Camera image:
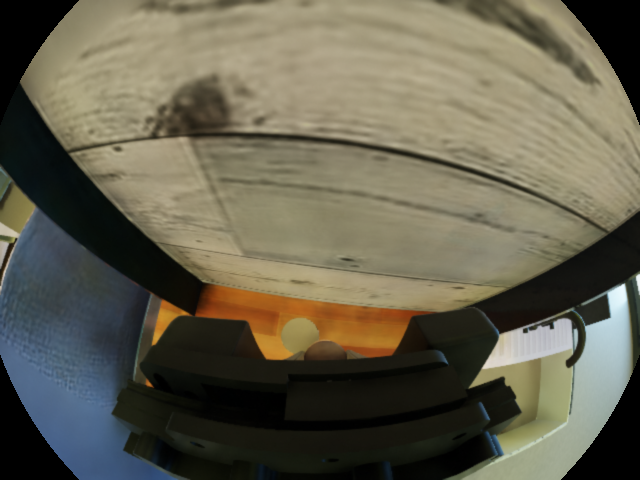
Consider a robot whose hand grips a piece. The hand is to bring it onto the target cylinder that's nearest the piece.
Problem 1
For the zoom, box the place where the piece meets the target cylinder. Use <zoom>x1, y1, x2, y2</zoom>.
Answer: <zoom>260, 300, 400, 440</zoom>
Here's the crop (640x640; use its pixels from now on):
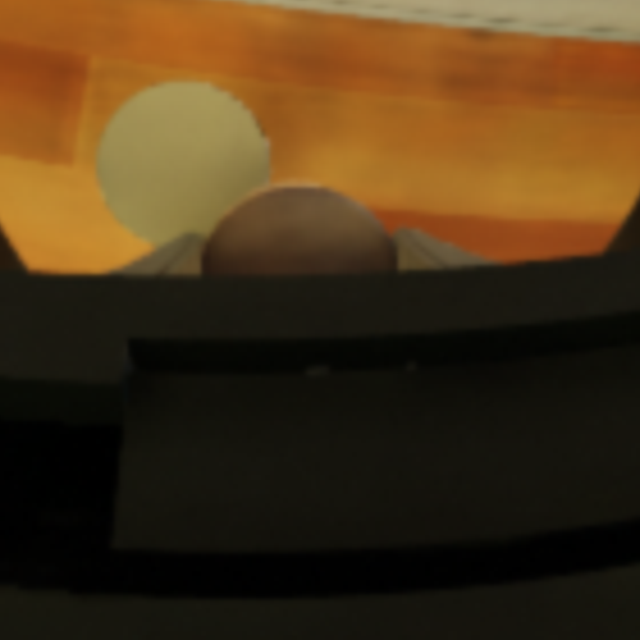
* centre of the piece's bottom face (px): (293, 265)
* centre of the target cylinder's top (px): (182, 165)
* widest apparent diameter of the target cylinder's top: 176 px
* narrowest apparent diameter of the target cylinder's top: 170 px
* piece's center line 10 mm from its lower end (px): (295, 271)
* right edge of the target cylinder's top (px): (271, 166)
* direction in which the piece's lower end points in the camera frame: [-0.02, 0.39, 0.92]

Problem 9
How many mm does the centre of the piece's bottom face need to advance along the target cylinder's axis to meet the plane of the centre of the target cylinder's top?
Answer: Unclear when looking along the axis: probably 0 to 10 mm. A look from the side would settle it.
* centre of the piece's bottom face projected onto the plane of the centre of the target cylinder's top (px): (292, 264)
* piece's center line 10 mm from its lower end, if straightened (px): (297, 267)

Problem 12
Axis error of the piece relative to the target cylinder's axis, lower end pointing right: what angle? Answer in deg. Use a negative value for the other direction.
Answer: 2.2

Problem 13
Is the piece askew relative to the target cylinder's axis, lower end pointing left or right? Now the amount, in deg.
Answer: 2.2 deg right

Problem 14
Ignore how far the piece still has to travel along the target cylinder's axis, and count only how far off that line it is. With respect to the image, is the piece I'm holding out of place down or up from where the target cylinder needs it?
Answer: down

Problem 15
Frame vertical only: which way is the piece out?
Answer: Toward the bottom
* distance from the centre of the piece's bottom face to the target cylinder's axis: 25.0 mm
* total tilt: 3.7 deg
